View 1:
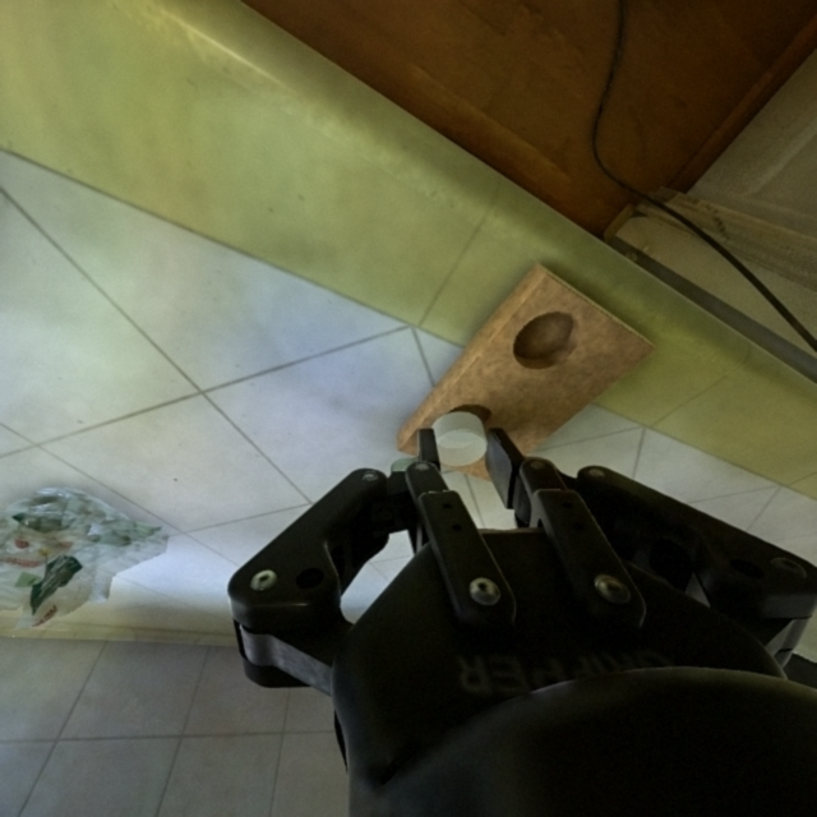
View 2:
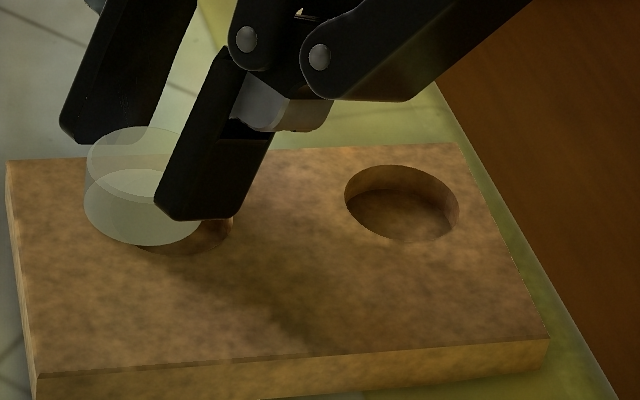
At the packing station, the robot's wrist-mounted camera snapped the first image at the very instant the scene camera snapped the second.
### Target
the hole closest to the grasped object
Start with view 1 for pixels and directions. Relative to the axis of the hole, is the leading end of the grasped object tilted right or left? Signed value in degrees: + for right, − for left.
0
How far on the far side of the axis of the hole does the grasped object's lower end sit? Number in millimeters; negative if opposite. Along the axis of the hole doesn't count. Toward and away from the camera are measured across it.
2.6
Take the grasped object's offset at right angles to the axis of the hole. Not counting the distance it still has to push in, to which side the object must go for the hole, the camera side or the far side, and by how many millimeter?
To the camera side, 2.6 mm.
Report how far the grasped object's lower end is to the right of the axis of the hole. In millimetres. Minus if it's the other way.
-5.9
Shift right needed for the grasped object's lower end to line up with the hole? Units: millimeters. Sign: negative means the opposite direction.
5.9
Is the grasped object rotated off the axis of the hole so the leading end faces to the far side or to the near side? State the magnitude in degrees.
far side, 1 degree
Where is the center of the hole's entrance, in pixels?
(467, 424)
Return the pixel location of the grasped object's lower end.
(456, 431)
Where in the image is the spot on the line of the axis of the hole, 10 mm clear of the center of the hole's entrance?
(470, 439)
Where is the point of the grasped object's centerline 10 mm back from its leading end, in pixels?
(459, 445)
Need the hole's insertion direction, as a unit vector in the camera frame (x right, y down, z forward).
[-0.04, -0.68, 0.73]
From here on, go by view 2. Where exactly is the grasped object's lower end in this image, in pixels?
(144, 206)
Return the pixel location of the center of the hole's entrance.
(172, 214)
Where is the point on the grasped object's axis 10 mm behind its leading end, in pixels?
(147, 171)
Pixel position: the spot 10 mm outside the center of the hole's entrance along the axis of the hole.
(175, 180)
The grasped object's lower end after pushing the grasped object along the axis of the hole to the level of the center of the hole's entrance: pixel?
(143, 208)
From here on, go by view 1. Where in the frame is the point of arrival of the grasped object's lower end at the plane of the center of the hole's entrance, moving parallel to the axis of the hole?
(456, 430)
